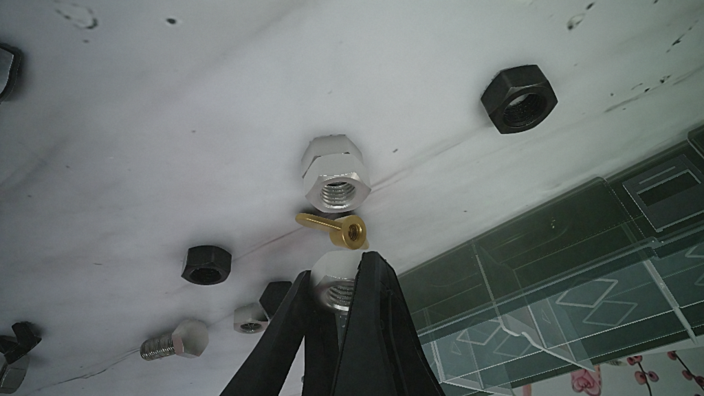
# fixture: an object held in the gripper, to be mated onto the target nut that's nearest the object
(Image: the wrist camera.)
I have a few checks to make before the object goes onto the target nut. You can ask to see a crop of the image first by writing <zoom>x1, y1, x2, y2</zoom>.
<zoom>230, 130, 460, 360</zoom>
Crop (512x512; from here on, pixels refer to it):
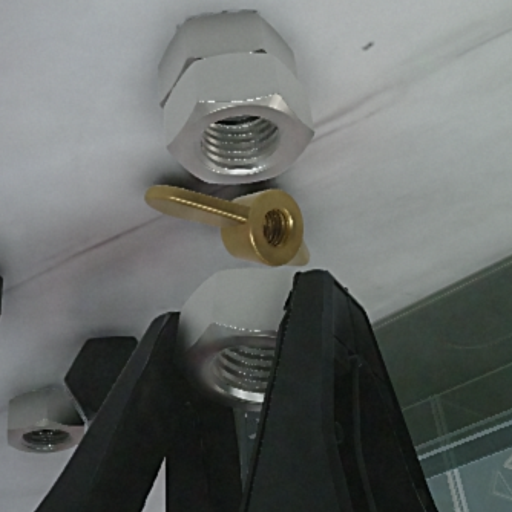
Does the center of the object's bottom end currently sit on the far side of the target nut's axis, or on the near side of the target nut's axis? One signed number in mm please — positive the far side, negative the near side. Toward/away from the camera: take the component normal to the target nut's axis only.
+6.3
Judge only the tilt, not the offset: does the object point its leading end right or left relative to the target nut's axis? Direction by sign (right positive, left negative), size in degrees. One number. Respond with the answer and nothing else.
+10
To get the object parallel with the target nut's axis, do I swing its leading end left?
Yes
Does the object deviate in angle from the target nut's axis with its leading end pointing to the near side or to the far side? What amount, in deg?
7° to the far side
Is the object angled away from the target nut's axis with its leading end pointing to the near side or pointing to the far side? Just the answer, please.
Far side
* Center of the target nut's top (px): (242, 146)
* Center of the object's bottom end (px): (262, 310)
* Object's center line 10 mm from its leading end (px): (258, 363)
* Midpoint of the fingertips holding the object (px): (255, 319)
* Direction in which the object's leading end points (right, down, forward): [0.06, -0.71, 0.70]
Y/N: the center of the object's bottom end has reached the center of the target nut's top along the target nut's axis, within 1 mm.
No
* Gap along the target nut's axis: 29.3 mm
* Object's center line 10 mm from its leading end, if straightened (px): (270, 367)
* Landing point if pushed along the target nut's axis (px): (243, 168)
